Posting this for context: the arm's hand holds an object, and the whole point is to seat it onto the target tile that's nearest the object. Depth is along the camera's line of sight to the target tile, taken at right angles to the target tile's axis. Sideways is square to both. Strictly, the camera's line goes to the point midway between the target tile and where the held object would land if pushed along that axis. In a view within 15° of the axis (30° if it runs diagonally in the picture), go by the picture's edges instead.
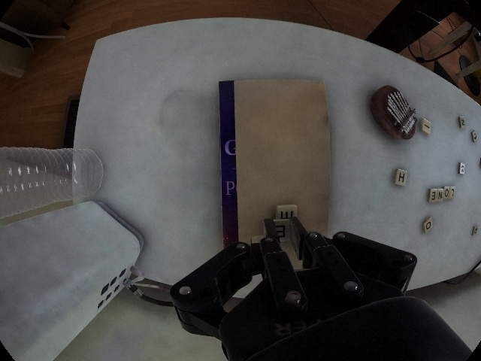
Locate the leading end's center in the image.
[279, 229]
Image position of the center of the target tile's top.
[286, 215]
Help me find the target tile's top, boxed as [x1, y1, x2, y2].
[276, 205, 297, 226]
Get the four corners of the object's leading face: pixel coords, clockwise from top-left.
[268, 219], [290, 218], [289, 238], [268, 240]
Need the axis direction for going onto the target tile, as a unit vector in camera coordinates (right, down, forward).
[0.07, -0.09, 0.99]
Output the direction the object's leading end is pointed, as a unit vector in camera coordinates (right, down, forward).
[0.01, -0.08, 1.00]
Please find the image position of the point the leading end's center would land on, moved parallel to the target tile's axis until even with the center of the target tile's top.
[278, 226]
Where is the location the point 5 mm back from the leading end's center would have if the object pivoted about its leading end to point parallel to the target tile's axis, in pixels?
[280, 231]
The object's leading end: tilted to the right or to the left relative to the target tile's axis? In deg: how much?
Unclear from this view: somewhere between 34° left and 3° right. I'd look again from closer, or from another side.
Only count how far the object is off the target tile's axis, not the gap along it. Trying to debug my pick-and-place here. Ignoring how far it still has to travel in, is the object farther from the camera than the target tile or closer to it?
Farther
